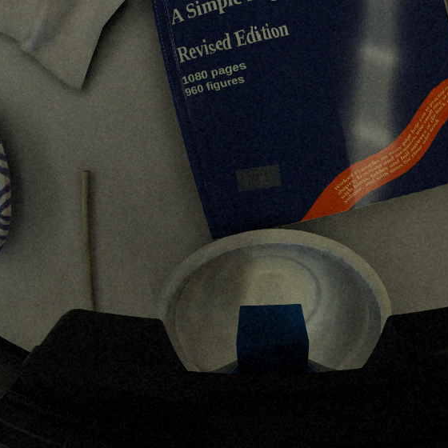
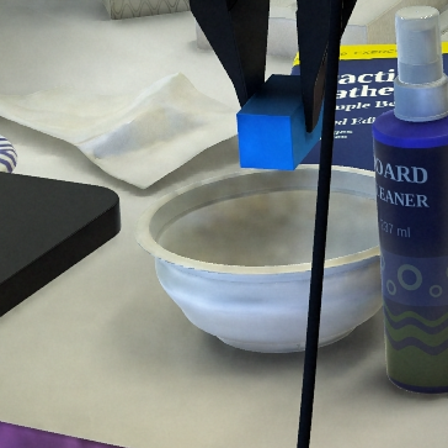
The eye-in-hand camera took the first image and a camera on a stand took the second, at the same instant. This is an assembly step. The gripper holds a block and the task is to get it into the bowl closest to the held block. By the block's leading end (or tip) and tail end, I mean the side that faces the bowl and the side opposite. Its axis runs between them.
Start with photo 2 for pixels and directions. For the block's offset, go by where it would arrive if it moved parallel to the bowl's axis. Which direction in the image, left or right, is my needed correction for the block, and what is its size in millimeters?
Left, 4.1 mm
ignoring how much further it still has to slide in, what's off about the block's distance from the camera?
it's too far
